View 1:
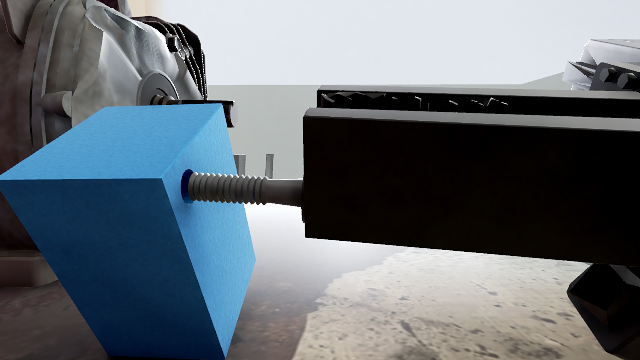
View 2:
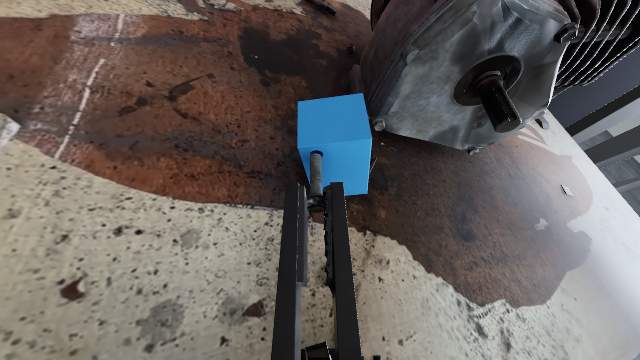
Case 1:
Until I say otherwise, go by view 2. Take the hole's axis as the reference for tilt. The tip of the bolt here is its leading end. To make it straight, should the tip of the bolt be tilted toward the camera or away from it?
The tip should be tilted 3° away from the camera.
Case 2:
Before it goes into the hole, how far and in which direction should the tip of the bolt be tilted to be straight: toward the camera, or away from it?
3° away from the camera
